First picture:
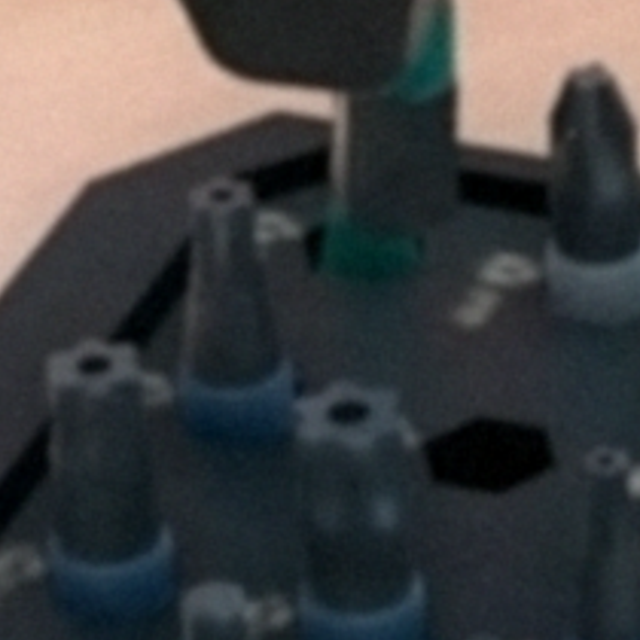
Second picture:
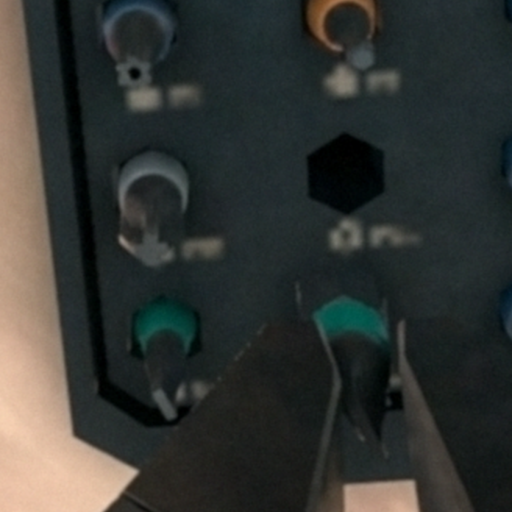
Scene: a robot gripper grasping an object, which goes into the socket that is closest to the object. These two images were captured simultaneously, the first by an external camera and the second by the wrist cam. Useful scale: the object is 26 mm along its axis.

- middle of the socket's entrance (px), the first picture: (489, 455)
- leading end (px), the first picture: (396, 212)
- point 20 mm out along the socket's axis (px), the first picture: (470, 154)
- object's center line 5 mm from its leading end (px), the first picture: (397, 137)
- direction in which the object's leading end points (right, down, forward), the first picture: [-0.02, 0.86, 0.51]
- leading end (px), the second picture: (334, 295)
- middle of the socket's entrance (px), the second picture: (345, 174)
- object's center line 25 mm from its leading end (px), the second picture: (365, 426)
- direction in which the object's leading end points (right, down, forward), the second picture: [0.00, -0.33, 0.95]
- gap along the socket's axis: 13.4 mm
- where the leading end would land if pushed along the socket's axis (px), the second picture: (319, 235)
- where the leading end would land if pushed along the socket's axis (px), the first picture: (410, 412)
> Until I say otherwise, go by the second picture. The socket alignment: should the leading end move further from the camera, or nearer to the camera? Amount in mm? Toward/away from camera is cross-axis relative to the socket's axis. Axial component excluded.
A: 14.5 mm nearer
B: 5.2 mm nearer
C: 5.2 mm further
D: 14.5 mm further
B
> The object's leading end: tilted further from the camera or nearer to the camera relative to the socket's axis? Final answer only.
further
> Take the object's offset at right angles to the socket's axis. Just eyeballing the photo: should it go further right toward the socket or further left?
It should go further right.
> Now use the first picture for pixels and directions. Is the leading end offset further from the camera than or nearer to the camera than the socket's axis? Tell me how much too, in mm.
further, 4.8 mm
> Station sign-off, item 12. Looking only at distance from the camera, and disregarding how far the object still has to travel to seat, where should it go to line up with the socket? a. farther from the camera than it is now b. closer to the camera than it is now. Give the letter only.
b
